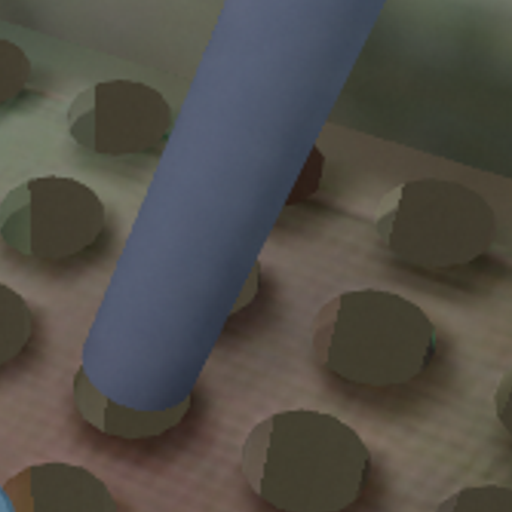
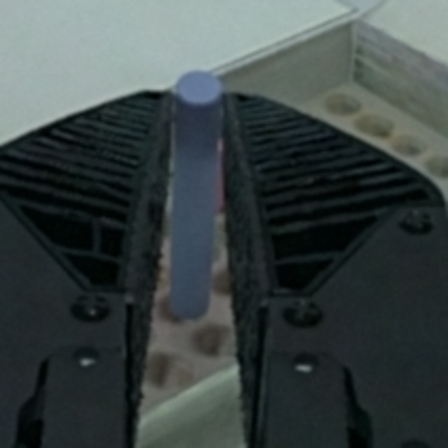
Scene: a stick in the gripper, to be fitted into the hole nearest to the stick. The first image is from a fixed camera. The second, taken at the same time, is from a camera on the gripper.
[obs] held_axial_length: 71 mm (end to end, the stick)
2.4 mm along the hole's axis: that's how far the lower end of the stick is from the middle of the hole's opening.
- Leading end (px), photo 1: [137, 366]
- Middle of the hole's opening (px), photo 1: [132, 389]
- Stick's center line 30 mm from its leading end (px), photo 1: [282, 46]
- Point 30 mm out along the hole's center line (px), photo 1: [144, 116]
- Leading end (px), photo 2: [189, 302]
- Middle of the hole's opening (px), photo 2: [188, 309]
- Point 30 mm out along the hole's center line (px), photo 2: [190, 200]
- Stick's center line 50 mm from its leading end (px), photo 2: [195, 162]
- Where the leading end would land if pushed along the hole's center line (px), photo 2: [189, 310]
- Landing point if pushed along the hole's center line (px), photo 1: [136, 384]
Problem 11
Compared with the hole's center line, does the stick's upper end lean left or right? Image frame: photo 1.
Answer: Right
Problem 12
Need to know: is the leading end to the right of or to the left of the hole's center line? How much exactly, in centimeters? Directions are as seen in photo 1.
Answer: 0.0 cm
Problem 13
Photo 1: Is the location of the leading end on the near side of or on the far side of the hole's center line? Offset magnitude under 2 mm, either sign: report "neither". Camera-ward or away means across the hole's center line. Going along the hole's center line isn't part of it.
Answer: neither
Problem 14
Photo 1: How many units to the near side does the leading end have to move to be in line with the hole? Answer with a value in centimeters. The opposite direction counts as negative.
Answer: 0.0
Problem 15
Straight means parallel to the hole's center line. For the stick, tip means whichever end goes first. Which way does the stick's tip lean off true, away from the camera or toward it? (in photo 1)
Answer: Toward
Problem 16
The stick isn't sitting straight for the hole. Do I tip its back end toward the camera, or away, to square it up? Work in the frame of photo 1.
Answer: Toward
